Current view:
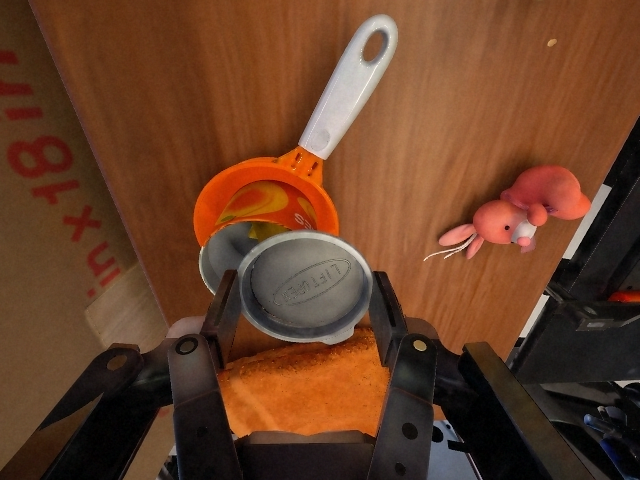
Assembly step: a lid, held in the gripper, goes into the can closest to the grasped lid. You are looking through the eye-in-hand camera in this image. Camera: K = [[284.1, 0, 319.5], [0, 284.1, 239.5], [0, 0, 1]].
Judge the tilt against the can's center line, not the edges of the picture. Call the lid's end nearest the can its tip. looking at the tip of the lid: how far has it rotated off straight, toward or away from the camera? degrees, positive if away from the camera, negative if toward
+4°
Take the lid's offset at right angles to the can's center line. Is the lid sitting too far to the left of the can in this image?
No
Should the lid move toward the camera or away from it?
away
